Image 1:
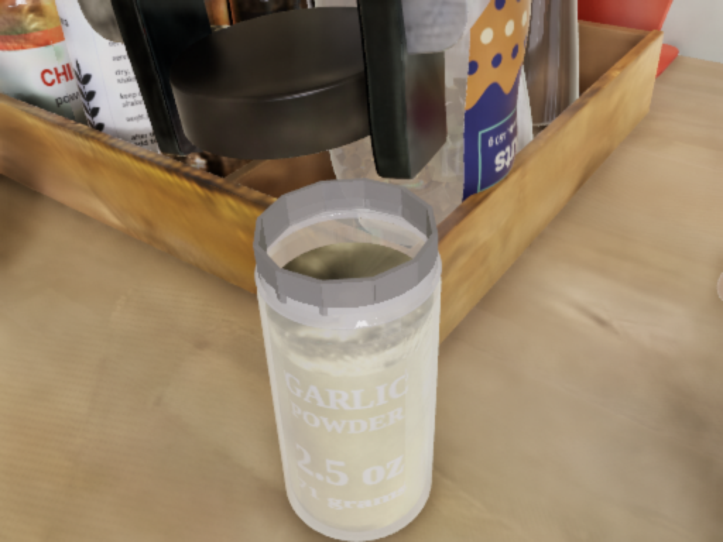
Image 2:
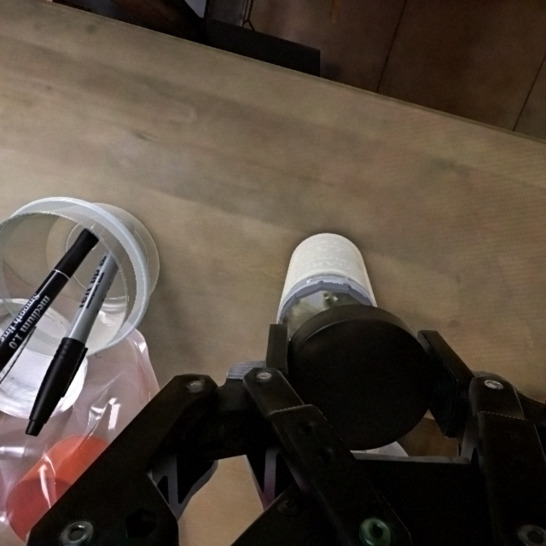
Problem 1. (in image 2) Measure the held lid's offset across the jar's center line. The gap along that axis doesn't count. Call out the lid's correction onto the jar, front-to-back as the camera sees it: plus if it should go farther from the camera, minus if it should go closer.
+1.1 mm
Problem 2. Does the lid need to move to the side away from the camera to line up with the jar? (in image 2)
Yes
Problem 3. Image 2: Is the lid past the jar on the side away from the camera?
No
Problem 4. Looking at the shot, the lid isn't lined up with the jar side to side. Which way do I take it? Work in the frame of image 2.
Left
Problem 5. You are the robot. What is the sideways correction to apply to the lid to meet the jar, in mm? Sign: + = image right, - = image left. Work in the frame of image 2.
-7.9 mm
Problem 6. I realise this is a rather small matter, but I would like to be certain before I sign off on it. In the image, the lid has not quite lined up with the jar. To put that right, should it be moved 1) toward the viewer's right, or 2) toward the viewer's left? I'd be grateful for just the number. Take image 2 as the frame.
2
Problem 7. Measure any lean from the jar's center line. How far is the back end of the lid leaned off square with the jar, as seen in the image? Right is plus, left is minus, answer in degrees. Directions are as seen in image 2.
4.4°
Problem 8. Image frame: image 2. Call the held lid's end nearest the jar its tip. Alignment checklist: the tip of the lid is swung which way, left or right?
left
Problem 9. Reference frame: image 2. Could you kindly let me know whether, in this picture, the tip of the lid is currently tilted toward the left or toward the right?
The tip is tilted toward the left.
